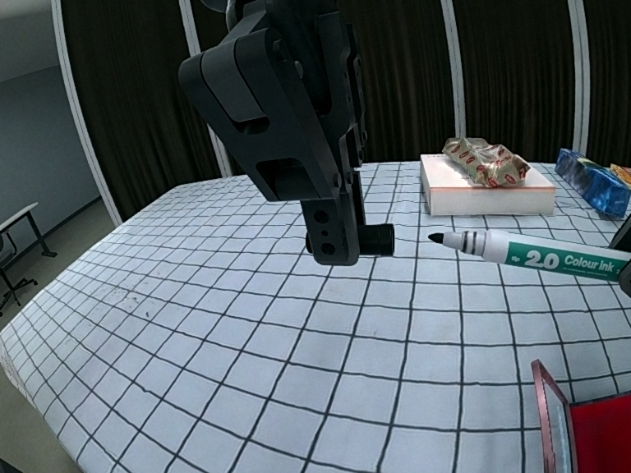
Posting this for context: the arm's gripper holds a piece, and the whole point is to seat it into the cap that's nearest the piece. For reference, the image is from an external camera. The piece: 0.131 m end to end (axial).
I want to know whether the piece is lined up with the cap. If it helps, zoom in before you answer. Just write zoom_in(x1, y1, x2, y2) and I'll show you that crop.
zoom_in(370, 150, 500, 280)
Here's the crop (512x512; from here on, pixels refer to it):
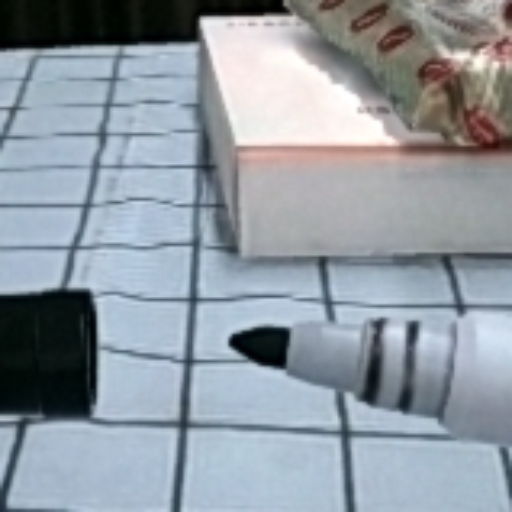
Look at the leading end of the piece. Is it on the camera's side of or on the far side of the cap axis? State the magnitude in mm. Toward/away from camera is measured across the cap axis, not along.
Unclear from this view: probably between 6.0 mm to the camera's side and 14.0 mm to the far side. A closer look or another angle would help.
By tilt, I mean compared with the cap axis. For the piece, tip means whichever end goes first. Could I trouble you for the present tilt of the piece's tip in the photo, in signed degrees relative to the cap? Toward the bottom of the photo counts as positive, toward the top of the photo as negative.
-8.8°
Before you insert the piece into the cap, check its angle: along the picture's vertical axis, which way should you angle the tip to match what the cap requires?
Down
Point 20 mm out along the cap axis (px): (252, 351)
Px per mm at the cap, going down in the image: 8.1
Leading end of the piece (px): (229, 340)
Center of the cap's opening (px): (93, 354)
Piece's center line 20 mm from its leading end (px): (378, 362)
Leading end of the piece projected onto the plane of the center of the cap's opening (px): (98, 342)
